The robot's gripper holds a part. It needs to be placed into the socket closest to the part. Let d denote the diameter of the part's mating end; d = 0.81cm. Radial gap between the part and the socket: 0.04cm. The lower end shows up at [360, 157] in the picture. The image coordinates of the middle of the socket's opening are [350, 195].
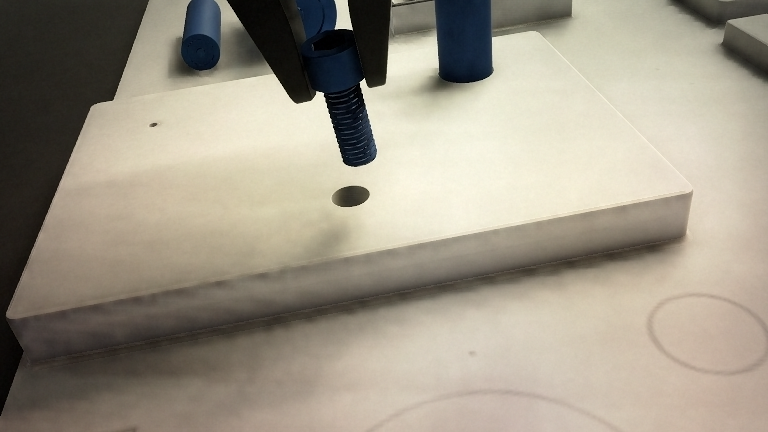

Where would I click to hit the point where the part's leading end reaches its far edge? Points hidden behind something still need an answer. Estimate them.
[358, 148]
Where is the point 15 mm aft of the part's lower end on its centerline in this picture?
[344, 100]
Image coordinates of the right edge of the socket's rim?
[369, 193]
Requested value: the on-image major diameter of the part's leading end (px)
36 px
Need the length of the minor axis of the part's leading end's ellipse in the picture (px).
19 px
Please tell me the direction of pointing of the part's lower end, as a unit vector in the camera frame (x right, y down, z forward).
[0.20, 0.76, 0.61]
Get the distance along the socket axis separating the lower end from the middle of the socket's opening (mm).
11 mm
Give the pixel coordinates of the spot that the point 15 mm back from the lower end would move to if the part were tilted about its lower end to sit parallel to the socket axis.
[351, 97]
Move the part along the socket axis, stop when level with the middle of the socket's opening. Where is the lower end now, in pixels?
[366, 198]
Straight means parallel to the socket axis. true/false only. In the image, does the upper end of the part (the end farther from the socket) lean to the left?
true
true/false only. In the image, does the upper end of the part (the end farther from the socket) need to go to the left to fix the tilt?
false
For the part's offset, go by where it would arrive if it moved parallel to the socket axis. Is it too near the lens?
Yes
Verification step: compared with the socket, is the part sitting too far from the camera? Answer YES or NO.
NO
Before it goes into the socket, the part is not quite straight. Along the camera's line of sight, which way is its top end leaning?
Toward the camera
